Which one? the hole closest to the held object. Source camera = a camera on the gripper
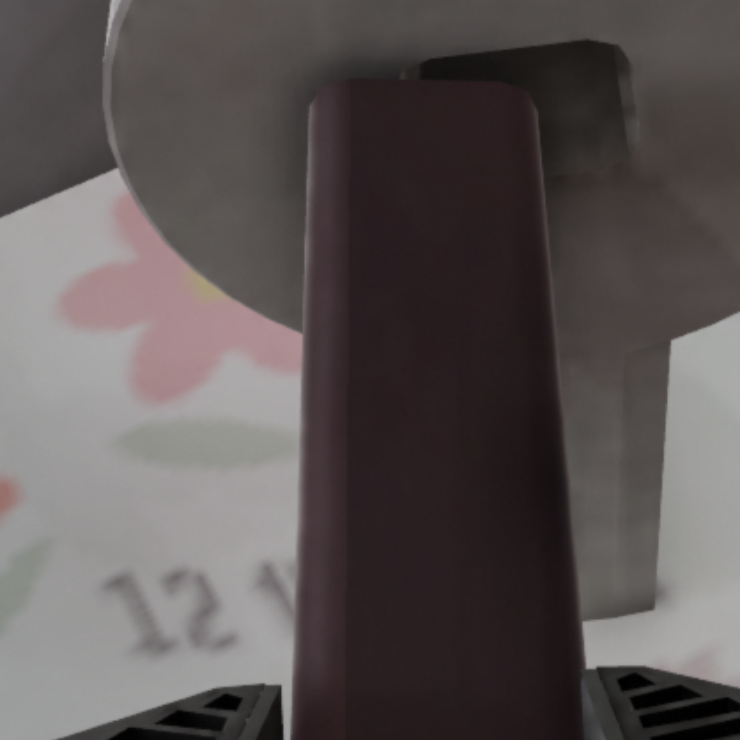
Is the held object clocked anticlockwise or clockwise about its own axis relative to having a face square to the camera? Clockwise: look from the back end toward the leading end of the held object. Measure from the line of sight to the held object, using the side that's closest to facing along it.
clockwise
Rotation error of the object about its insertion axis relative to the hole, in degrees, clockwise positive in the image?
+11
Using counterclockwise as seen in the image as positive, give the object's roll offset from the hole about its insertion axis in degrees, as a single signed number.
-11
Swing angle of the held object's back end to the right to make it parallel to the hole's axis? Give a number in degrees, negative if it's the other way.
+1
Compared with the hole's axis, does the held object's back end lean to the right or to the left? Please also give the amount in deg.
left, 1°
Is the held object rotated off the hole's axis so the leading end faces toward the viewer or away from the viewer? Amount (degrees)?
away, 1°
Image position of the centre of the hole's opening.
[518, 116]
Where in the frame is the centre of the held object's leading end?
[421, 143]
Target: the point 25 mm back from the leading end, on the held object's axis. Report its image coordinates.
[427, 355]
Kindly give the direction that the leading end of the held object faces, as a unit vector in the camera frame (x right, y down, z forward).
[-0.02, -0.69, 0.72]
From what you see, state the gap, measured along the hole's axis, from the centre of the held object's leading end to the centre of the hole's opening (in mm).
2.5 mm
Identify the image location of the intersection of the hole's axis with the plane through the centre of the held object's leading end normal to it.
[520, 135]
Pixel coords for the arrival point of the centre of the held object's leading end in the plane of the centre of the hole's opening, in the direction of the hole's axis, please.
[420, 123]
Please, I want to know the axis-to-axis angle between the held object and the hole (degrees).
1°
